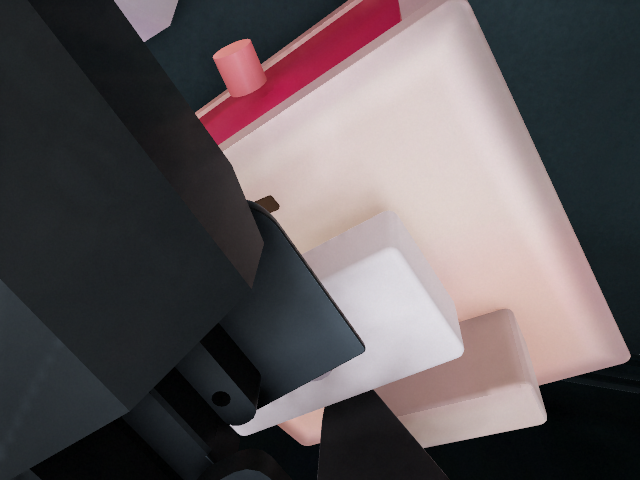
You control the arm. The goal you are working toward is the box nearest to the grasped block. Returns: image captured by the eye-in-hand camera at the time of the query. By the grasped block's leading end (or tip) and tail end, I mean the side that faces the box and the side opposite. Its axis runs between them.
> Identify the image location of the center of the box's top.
(353, 307)
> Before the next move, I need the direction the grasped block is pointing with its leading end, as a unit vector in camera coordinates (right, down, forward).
[0.10, -0.51, 0.85]
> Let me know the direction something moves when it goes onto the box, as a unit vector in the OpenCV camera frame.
[0.10, -0.63, 0.77]
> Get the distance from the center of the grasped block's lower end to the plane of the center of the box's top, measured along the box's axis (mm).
19
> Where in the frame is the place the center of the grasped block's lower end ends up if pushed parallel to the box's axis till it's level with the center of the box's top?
(320, 269)
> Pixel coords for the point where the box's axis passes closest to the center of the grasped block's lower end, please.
(350, 348)
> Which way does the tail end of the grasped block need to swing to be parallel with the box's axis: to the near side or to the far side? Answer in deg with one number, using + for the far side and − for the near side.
8
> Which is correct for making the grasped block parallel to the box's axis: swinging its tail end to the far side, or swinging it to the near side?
far side
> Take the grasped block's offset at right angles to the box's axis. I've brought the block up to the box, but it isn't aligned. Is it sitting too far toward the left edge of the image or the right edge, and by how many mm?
The left edge, 13 mm
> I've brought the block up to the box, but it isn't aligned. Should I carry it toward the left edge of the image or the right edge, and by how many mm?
The right edge, 13 mm
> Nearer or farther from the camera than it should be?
nearer
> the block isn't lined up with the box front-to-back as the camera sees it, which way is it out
forward, toward the camera
